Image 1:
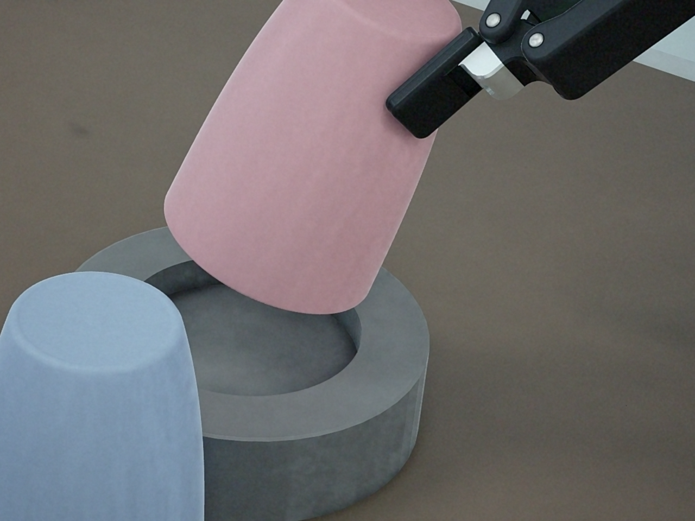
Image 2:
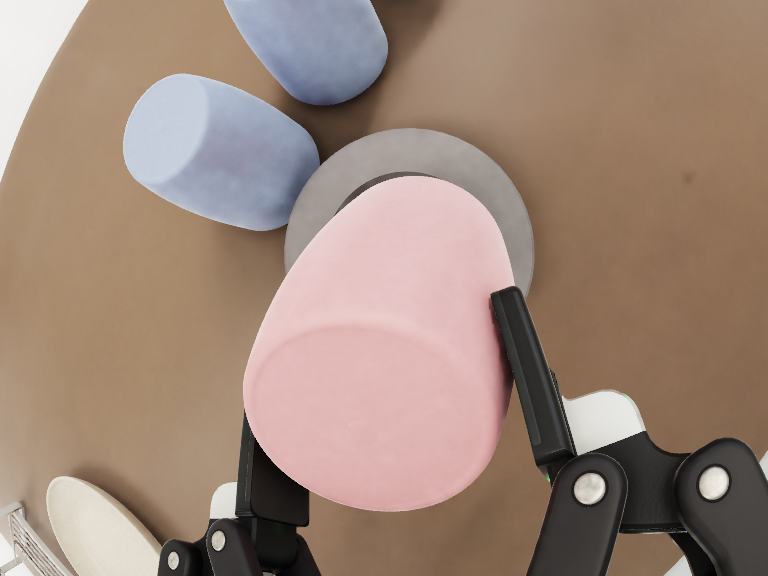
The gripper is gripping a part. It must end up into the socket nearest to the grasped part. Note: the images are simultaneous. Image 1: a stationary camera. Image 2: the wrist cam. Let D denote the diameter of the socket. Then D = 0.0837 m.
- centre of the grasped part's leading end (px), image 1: (267, 243)
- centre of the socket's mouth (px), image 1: (243, 323)
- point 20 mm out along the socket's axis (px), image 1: (247, 276)
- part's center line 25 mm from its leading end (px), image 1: (295, 186)
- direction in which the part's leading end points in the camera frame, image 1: [-0.40, 0.78, 0.49]
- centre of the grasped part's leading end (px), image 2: (416, 266)
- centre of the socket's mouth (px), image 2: (404, 252)
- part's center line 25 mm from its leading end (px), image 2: (409, 287)
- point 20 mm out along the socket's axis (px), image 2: (398, 251)
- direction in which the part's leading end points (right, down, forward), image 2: [0.17, -0.36, 0.92]
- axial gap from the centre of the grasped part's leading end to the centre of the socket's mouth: 28.0 mm
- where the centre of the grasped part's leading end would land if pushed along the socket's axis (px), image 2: (421, 266)
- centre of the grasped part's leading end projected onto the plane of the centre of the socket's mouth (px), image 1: (261, 309)
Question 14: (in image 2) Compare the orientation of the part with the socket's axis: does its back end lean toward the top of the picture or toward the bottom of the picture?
down
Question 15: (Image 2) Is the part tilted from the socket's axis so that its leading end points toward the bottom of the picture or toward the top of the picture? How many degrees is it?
18° up
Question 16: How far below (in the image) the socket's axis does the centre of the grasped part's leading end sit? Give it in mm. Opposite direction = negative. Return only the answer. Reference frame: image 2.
+7.1
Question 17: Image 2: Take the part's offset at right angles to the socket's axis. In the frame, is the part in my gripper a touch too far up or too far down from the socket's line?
down
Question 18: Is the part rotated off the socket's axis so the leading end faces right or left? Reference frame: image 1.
left
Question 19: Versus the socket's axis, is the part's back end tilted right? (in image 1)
yes
